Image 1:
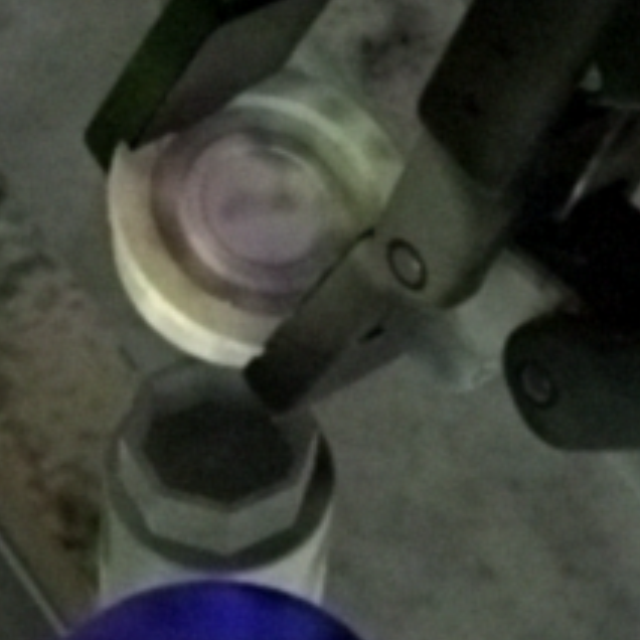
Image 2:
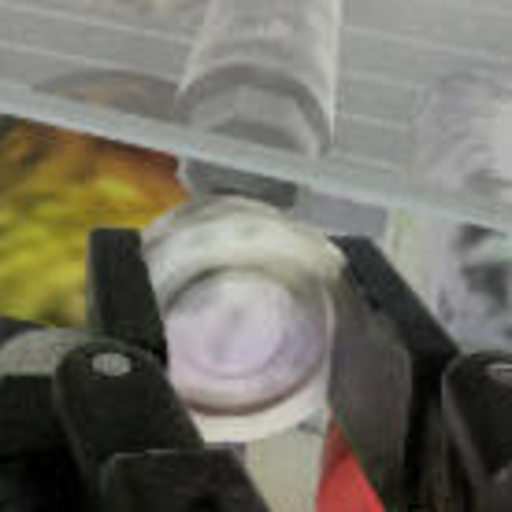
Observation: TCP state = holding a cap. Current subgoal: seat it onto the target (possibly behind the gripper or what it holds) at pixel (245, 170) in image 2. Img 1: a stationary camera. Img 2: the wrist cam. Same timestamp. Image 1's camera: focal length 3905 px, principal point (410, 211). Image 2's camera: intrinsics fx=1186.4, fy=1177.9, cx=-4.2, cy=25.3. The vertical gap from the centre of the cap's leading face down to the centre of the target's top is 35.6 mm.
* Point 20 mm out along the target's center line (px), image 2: (232, 231)
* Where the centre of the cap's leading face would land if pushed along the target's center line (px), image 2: (241, 165)
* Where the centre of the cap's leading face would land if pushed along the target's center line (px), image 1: (222, 422)
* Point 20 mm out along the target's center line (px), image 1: (226, 336)
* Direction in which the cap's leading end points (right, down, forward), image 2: [0.00, -0.32, 0.95]
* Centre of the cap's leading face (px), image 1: (235, 251)
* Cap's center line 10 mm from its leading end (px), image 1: (259, 215)

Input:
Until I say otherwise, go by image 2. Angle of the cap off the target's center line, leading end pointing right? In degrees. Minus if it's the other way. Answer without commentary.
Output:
-16

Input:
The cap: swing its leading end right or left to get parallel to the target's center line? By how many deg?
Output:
Right, 16 degrees
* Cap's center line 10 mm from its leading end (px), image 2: (230, 321)
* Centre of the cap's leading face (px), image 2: (217, 282)
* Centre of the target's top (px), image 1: (220, 429)
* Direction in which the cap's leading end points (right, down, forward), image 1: [-0.31, 0.41, 0.86]
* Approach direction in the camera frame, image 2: [0.28, -0.37, 0.88]

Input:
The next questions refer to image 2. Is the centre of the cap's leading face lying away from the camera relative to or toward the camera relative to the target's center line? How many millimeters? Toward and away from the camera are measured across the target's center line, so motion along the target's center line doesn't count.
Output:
Toward, 1 mm

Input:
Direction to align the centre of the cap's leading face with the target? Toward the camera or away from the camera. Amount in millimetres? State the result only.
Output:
Away, 1 mm
